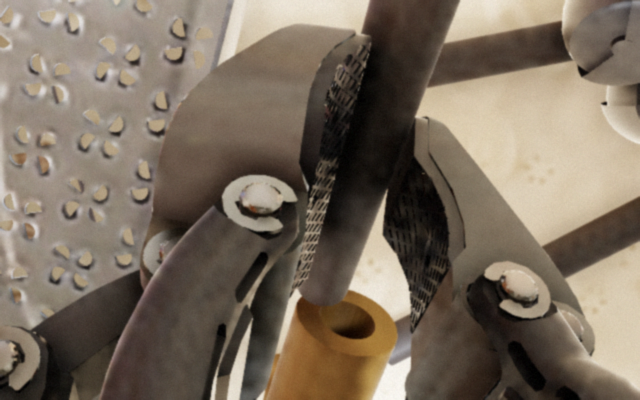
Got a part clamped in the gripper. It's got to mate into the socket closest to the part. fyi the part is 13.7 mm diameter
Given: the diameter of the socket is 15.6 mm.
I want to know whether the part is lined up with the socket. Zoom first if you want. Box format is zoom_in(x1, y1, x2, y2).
zoom_in(210, 70, 510, 370)
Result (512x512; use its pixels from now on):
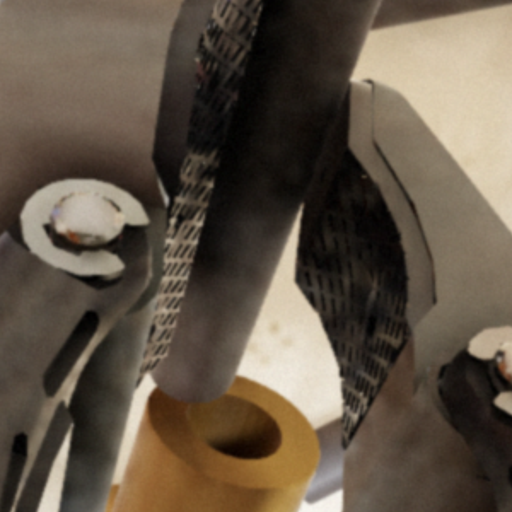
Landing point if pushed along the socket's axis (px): [177, 407]
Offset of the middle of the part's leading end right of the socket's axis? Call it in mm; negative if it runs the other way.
-9
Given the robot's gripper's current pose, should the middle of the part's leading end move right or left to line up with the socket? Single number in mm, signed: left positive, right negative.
-9
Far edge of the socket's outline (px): [242, 398]
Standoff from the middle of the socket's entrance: 8 mm
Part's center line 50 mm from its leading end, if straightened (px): [291, 63]
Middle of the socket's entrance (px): [234, 425]
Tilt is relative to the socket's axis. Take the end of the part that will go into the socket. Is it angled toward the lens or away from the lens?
Away from the lens
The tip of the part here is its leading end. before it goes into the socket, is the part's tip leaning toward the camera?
no
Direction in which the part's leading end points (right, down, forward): [-0.17, 0.65, 0.74]
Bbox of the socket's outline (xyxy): [186, 393, 281, 459]
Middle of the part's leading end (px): [191, 365]
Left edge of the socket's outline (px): [187, 408]
